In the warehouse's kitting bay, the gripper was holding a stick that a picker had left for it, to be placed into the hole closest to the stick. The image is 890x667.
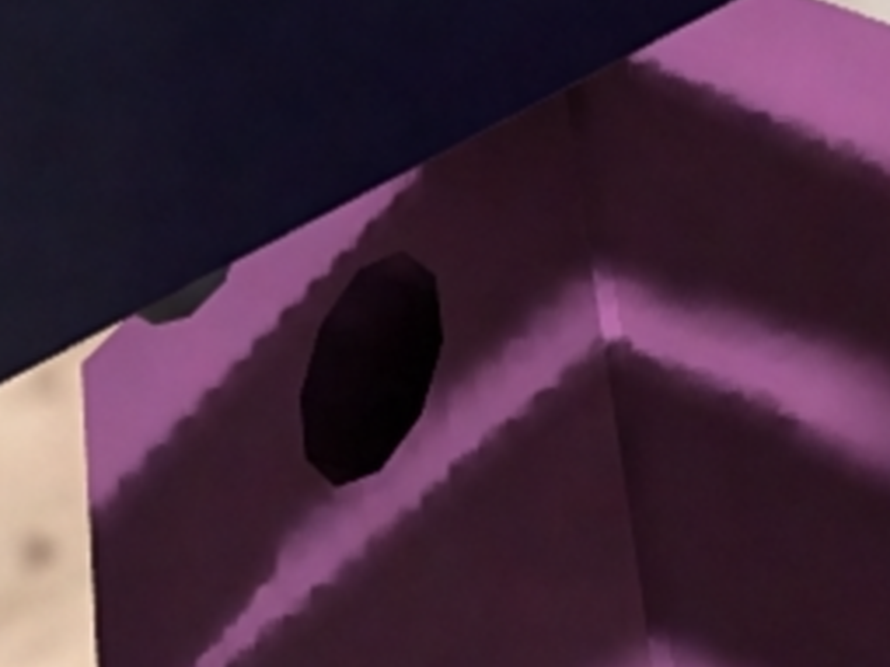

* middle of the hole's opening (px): [369, 368]
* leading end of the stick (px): [186, 250]
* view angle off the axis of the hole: 60.1 degrees
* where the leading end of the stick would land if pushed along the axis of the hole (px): [433, 326]
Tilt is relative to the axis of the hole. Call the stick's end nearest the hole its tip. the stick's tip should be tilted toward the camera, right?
yes
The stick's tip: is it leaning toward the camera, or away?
away
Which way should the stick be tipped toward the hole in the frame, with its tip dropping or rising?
rising
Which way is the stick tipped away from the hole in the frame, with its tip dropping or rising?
dropping
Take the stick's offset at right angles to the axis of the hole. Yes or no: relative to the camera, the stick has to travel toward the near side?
No
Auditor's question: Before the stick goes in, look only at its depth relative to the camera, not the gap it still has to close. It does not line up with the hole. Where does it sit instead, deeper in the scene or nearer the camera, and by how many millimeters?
Nearer the camera, 3 mm
